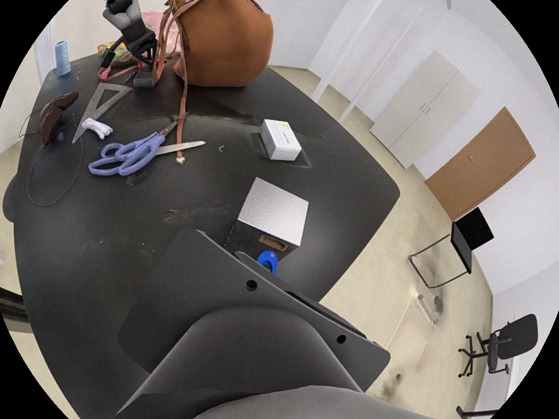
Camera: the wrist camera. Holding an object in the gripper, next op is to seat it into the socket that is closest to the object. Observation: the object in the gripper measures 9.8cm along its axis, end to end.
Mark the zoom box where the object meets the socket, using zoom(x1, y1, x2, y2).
zoom(220, 200, 320, 300)
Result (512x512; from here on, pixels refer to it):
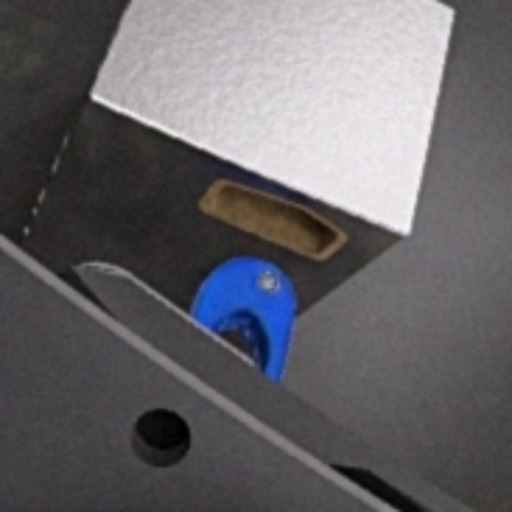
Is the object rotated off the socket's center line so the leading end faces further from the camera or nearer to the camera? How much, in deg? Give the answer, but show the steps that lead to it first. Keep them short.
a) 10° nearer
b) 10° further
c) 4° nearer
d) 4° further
If it were straight, the object would be seen about 65° from end-on
It's seen about 61° from end-on
Its rear end leans 65 - 61 = 4° nearer to the camera, so its leading end points further from the camera
Answer: d
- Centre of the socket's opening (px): (275, 219)
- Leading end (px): (259, 267)
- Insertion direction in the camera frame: [0.23, -0.76, 0.61]
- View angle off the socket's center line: 62°
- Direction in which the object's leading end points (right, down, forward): [0.23, -0.72, 0.66]
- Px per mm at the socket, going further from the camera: 2.5
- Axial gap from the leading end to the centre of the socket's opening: 10.6 mm
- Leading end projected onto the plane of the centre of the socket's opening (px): (273, 218)
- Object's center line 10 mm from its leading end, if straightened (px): (245, 315)
